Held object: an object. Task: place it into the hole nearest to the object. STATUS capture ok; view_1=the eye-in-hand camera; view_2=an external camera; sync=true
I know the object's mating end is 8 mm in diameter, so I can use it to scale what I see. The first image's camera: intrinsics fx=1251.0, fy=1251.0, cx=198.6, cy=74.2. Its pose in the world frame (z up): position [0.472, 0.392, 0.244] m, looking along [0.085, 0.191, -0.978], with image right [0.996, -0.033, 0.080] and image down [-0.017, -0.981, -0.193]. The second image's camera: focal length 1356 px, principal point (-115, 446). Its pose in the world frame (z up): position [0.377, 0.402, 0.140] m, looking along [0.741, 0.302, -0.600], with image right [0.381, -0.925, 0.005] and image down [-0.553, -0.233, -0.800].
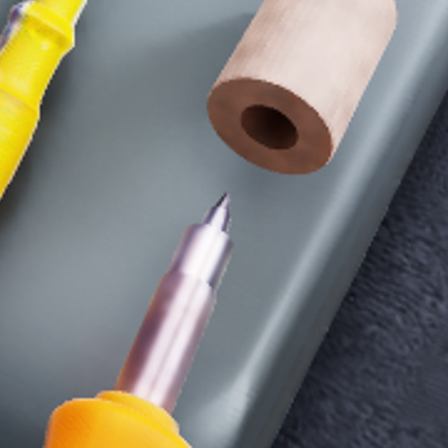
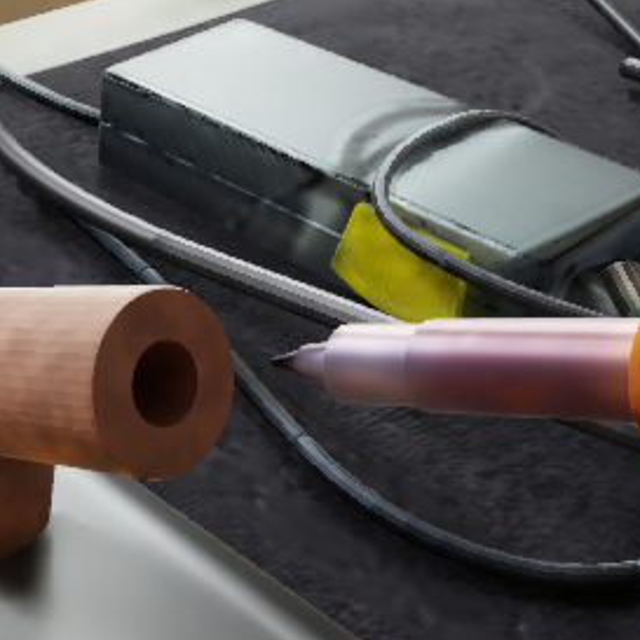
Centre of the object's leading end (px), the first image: (227, 194)
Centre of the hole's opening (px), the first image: (268, 127)
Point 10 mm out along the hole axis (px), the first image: (243, 175)
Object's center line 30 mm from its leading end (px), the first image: (151, 380)
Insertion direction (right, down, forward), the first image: [0.41, -0.67, 0.61]
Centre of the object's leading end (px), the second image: (273, 362)
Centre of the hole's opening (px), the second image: (165, 383)
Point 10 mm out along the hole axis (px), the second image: (235, 389)
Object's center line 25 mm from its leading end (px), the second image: (531, 369)
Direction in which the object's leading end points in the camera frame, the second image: [-0.60, -0.07, 0.79]
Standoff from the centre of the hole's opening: 16.5 mm
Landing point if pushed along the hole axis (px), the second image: (153, 356)
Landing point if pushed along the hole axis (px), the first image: (271, 113)
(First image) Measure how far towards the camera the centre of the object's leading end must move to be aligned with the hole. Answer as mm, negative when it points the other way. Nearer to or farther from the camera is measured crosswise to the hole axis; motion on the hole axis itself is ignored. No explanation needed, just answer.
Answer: -3.4
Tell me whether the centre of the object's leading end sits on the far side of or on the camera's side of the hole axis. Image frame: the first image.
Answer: Camera's side
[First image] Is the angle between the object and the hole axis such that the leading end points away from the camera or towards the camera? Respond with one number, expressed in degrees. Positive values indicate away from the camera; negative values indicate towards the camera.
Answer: -1
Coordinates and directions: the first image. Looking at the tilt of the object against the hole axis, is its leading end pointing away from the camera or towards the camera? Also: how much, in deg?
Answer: Towards, 1°
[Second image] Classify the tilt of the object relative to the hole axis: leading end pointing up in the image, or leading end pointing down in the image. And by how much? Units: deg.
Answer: Down, 1°
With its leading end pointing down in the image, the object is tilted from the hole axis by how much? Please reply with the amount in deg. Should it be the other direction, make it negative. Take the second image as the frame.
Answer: 1
